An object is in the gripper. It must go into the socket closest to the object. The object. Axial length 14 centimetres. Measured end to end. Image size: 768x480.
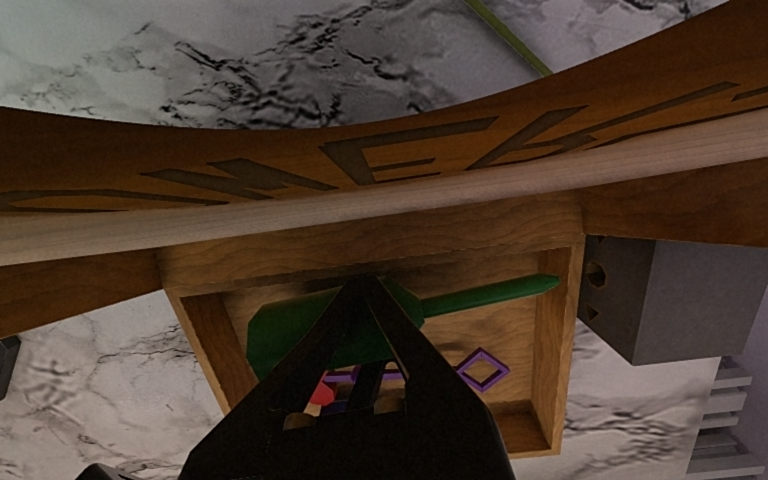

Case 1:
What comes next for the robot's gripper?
Tilt the object's rear end 5° up in the image and 5° closer to the camera, pivoting on its leading end. Move the object 4.8 mm farther from the camera. Then push it straight in.
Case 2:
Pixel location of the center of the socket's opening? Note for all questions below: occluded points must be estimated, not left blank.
(595, 274)
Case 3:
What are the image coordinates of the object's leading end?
(558, 279)
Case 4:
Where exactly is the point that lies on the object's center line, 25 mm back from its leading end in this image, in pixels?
(501, 291)
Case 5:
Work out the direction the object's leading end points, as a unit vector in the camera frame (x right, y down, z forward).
[0.96, -0.24, -0.11]
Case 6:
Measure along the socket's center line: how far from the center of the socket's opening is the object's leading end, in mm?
19.5 mm
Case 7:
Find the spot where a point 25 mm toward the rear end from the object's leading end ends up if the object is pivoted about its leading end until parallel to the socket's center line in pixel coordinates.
(501, 286)
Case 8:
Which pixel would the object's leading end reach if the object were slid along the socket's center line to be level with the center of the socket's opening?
(603, 273)
